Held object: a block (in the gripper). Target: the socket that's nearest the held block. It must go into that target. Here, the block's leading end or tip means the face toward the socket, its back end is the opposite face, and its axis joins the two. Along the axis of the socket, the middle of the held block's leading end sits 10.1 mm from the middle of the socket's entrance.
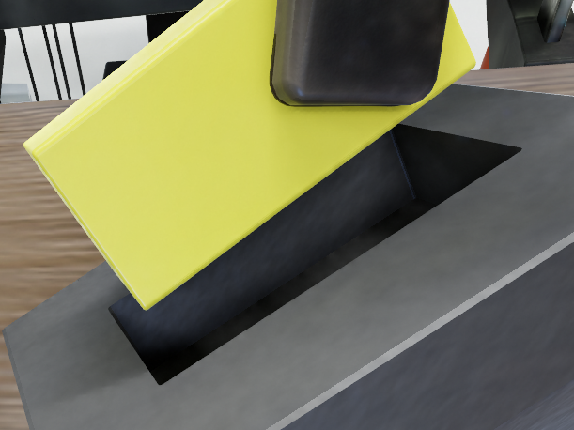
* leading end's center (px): (273, 183)
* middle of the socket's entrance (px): (287, 239)
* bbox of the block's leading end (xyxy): [114, 66, 482, 313]
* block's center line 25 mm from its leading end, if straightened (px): (208, 43)
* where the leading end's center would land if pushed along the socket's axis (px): (296, 232)

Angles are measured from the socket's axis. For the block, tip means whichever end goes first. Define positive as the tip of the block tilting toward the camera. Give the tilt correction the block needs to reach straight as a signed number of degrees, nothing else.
-6

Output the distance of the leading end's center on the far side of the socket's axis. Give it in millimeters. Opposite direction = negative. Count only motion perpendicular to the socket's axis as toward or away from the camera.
1

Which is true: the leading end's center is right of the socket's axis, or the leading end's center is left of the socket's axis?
right

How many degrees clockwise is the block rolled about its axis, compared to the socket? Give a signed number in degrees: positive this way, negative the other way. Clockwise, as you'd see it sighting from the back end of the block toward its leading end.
1

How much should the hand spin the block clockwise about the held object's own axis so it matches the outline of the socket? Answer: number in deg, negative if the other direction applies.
-1

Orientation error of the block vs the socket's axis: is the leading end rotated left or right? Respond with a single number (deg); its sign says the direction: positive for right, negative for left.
6
